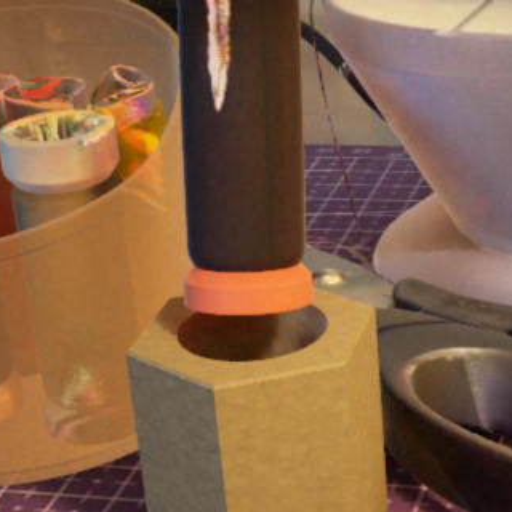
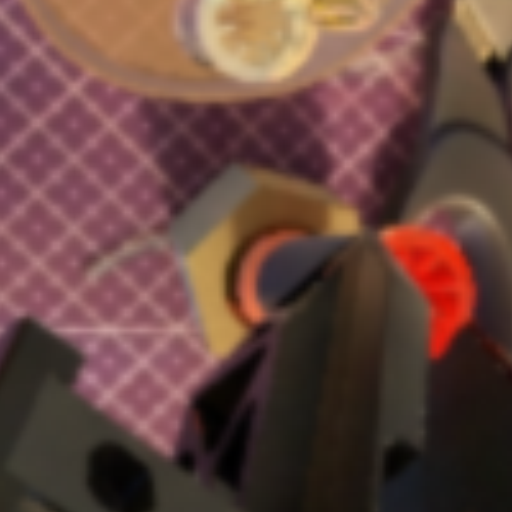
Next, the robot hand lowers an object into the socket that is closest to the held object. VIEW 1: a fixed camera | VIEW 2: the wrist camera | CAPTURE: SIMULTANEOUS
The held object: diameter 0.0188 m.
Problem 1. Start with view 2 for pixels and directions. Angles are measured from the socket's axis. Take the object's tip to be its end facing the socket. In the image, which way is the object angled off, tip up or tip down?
Tip down
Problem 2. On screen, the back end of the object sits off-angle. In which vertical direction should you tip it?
Down
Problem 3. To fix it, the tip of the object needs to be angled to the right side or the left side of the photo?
It needs to be angled to the right side.
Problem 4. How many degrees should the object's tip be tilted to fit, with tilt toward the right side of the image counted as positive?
10°
